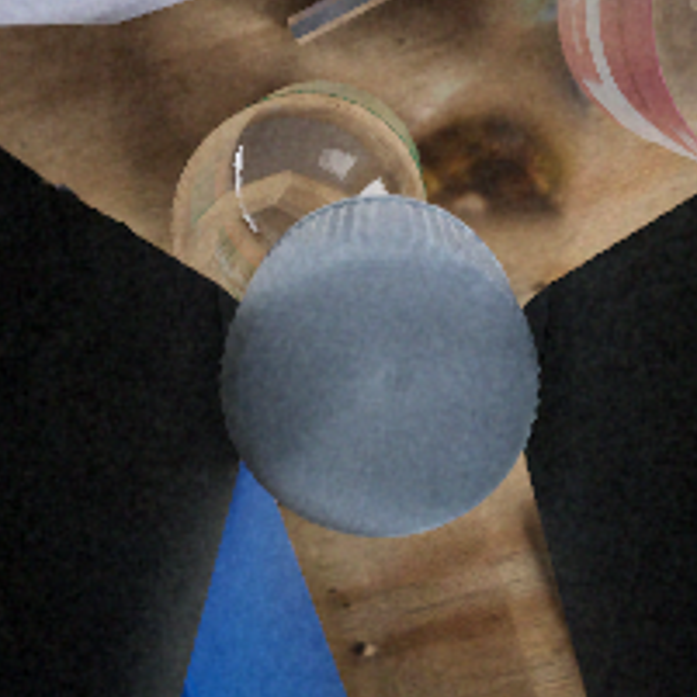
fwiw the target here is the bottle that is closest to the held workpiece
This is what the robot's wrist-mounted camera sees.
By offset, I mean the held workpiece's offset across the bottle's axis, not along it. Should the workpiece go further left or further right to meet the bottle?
left
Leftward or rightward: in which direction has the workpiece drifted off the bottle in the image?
Rightward
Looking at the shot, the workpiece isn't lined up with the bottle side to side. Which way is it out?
Right
